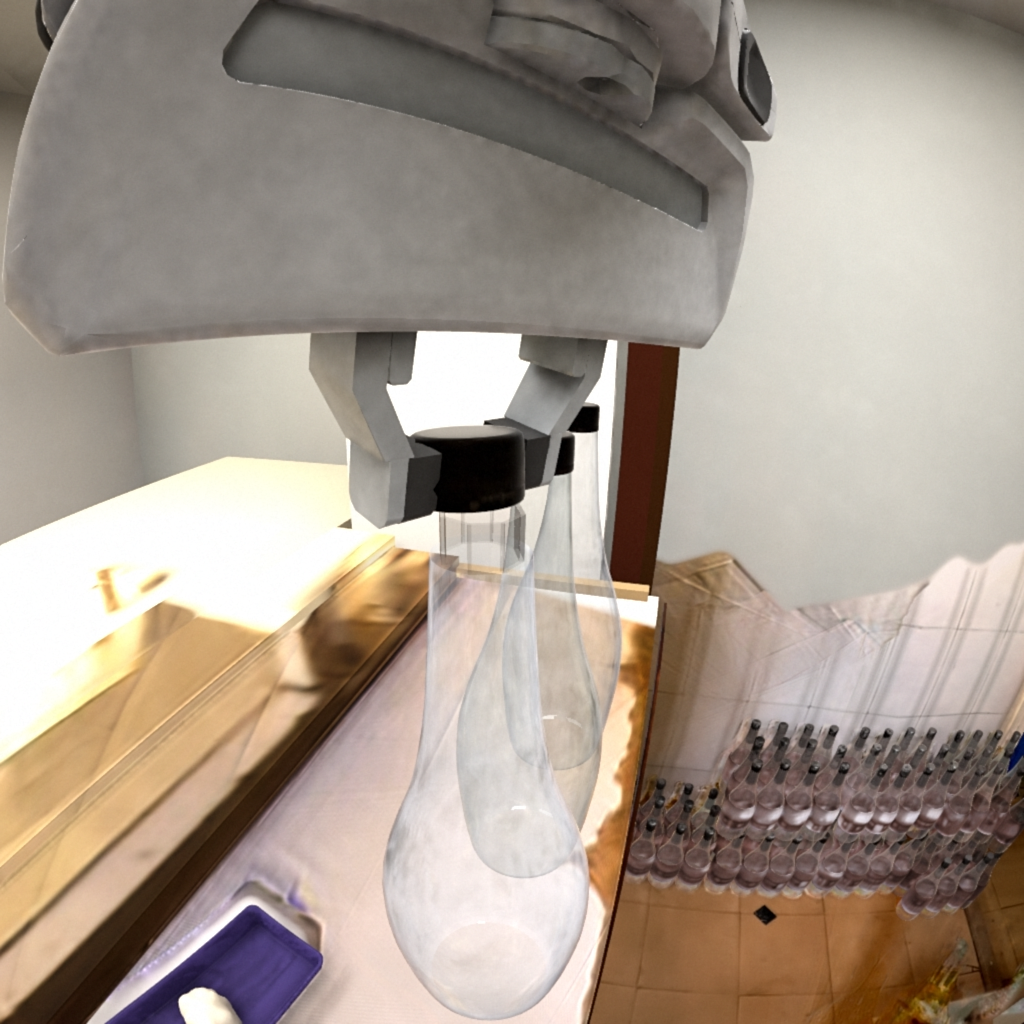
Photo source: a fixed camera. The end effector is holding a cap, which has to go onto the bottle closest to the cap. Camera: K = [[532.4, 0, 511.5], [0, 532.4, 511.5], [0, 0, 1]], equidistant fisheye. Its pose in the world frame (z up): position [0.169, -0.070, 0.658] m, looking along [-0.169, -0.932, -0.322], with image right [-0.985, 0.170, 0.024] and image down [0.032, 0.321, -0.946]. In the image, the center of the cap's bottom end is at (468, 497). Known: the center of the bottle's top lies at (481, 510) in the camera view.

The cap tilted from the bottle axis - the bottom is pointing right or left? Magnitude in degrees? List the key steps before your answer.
Bottom at (468, 497)
10 mm back along its center line: (466, 460)
If it were straight, that would be at (468, 460)
The difference has a component of 1.3 px left
At about 3.85 px/mm, that's 1.3 / 3.85 = 0.3 mm
Its back end leans asin(0.3 / 10) = 2° that way, so its bottom points right
So: 2° right
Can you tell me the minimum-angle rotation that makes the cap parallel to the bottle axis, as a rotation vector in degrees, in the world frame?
[-3, -2, 0]
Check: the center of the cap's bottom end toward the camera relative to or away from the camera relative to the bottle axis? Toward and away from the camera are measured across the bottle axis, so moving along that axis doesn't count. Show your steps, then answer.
Bottom at (468, 497), bottle at (481, 510)
Gap along the axis ≈ 4.6 mm
Pushed straight on, it lands at (468, 514)
Its miss has a component of 4.2 px toward the camera
Scale that way ≈ 1.2 px/mm
Offset = 4.2 / 1.2 = 3.5 mm
So: toward
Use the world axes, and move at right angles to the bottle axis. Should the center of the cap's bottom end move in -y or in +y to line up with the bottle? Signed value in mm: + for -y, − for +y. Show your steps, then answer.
Move right ≈ 3.5 mm, along [-0.99, 0.11, 0.00]
Move away from the camera ≈ 3.5 mm, along [-0.11, -0.99, 0.00]
y: 3.5 × 0.11 + 3.5 × -0.99 = -3.1 mm
So: 3.1
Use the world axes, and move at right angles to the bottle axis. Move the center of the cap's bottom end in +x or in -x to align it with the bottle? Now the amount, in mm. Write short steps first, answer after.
Move right ≈ 3.5 mm, along [-0.99, 0.11, 0.00]
Move away from the camera ≈ 3.5 mm, along [-0.11, -0.99, 0.00]
x: 3.5 × -0.99 + 3.5 × -0.11 = -3.8 mm
So: 3.8 mm -x
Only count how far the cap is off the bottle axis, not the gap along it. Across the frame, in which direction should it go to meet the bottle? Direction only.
right
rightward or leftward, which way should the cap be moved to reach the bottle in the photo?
rightward
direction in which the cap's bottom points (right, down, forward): [0.01, 0.96, 0.28]
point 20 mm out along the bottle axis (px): (481, 438)
